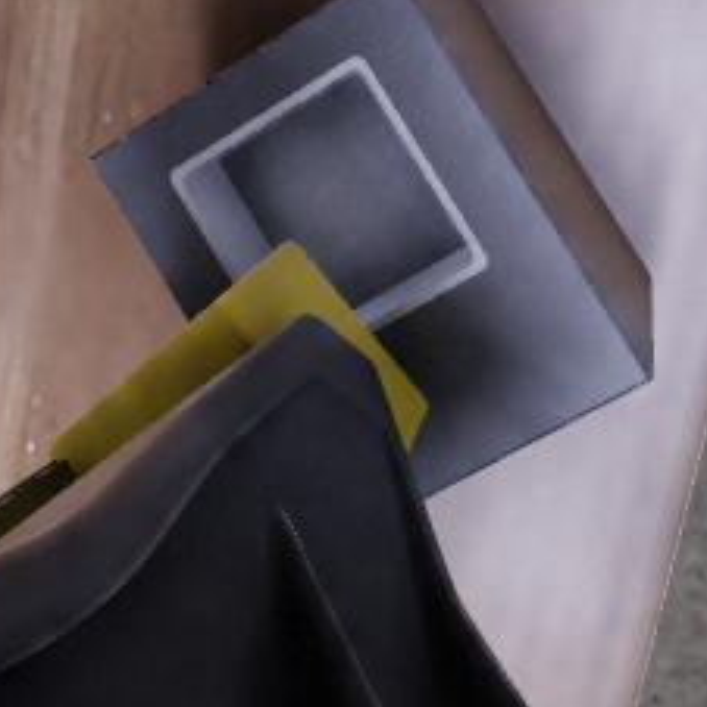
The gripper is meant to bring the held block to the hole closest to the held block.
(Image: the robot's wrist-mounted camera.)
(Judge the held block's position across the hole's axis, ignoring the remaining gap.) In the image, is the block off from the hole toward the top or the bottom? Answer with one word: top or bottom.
bottom
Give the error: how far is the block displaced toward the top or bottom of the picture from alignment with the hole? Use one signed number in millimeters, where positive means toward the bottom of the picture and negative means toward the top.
+18.5 mm
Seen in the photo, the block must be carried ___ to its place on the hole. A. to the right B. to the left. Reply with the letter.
A
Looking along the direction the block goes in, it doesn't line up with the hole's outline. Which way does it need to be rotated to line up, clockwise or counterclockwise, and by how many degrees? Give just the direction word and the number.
clockwise 9
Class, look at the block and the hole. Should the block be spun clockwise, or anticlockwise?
clockwise
